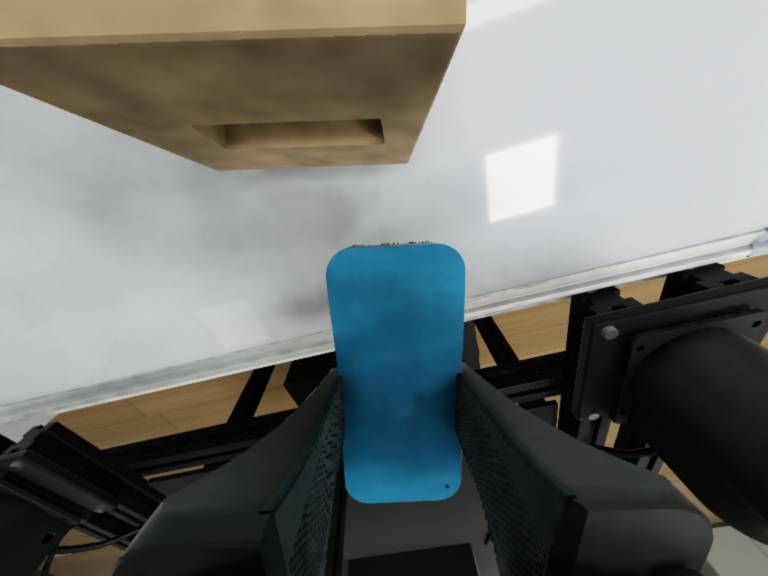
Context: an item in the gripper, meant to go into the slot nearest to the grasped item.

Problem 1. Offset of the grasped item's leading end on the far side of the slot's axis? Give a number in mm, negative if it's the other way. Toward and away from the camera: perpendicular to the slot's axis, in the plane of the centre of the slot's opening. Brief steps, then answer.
Leading end at [393, 242], slot at [297, 136]
Gap along the axis ≈ 34.5 mm
Pushed straight in, it lands at [390, 141]
Its miss has a component of 5.2 px to the far side
Scale that way ≈ 1.1 px/mm
Offset = 5.2 / 1.1 = 4.7 mm
Answer: 4.7
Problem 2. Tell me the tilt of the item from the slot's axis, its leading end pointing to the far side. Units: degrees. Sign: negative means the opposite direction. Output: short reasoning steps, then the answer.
If it were straight, the item would be seen about 92° from end-on
It's seen about 93° from end-on
Its tail end leans 93 - 92 = 1° to the far side, so its leading end points to the near side
Answer: -1
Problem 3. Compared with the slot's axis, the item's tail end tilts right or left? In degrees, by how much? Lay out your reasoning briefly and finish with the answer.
Leading end at [393, 242]
50 mm back along its center line: [397, 365]
If it were straight, that would be at [397, 366]
The difference has a component of 0.6 px right
At about 2.42 px/mm, that's 0.6 / 2.42 = 0.2 mm
Its tail end leans asin(0.2 / 50) = 0° that way
Answer: 0 degrees
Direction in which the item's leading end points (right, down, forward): [-0.04, -0.98, -0.21]
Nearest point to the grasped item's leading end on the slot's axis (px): [308, 246]
